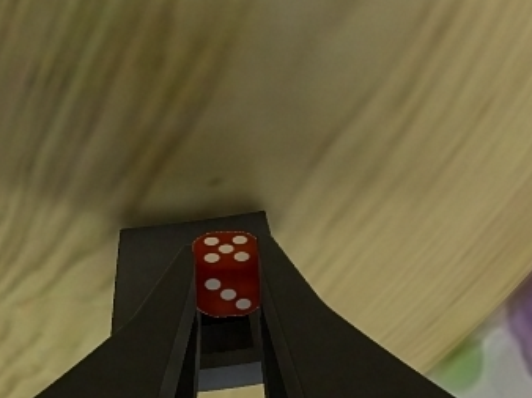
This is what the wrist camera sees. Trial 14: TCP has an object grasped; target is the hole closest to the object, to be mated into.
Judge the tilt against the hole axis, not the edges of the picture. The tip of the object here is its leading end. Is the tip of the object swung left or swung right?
It's swung left.
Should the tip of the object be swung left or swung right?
It should be swung right.
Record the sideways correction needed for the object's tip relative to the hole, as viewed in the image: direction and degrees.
Right, 7°
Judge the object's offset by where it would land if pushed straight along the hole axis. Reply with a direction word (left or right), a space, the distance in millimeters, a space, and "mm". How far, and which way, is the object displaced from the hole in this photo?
right 3.1 mm
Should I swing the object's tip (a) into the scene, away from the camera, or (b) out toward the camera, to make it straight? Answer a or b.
a
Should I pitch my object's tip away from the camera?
Yes.
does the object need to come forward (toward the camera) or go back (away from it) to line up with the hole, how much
back, 3.5 mm
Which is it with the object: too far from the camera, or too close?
Too close to the camera, 3.5 mm.
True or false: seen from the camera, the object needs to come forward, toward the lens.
False
